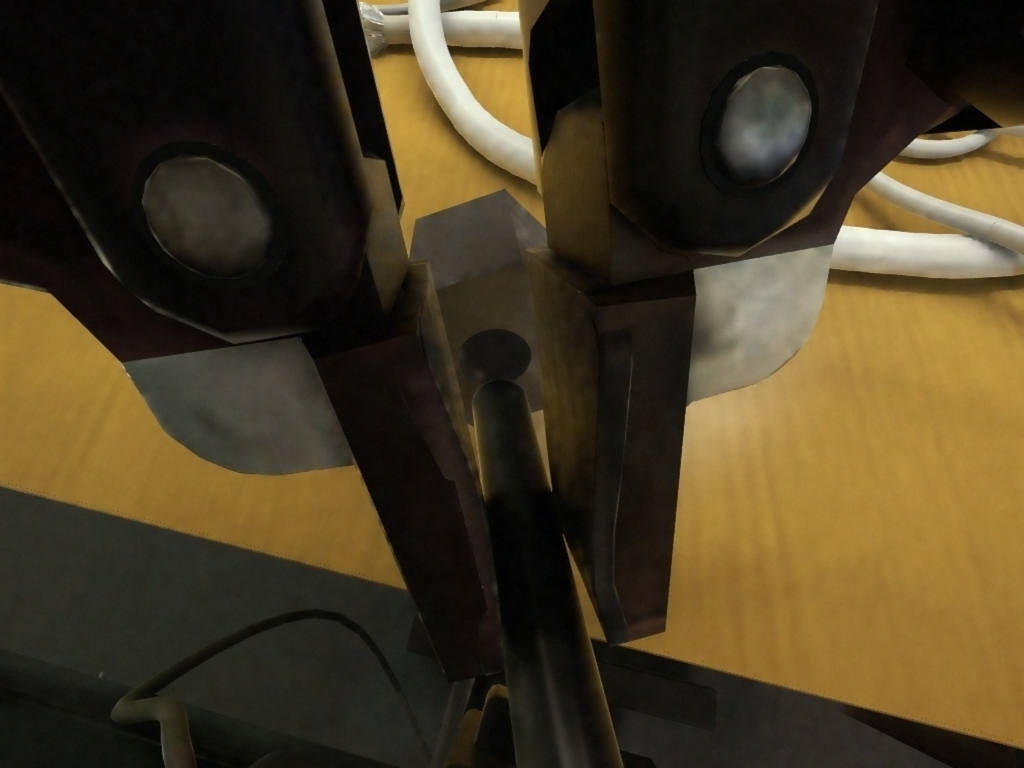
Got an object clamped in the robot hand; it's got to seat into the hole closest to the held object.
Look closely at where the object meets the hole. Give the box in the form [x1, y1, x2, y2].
[340, 250, 660, 570]
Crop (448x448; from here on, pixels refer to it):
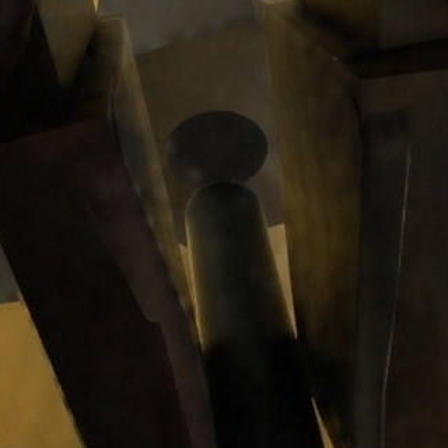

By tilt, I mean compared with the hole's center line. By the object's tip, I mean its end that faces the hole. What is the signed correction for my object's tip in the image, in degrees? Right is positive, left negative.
3°

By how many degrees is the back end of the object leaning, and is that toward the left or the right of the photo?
3°, toward the right.

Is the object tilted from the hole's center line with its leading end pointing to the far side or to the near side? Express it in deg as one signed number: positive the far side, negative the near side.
0

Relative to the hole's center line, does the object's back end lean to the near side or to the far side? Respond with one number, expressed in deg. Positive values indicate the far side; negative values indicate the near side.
0

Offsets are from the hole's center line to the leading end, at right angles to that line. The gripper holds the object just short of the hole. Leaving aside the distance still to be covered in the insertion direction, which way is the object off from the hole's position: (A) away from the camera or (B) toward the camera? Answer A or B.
A

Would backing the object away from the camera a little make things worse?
Yes

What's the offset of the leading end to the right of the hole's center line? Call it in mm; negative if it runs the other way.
0

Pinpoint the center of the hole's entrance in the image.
[216, 152]

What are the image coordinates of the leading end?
[220, 198]

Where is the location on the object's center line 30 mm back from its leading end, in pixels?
[262, 418]

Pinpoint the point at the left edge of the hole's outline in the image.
[165, 157]

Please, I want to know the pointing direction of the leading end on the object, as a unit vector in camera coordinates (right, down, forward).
[-0.16, -0.68, 0.71]

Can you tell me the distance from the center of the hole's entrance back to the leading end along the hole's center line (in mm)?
9 mm

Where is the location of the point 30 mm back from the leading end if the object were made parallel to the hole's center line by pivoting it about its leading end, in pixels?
[244, 420]

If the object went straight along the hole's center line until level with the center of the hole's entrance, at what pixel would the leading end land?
[216, 155]
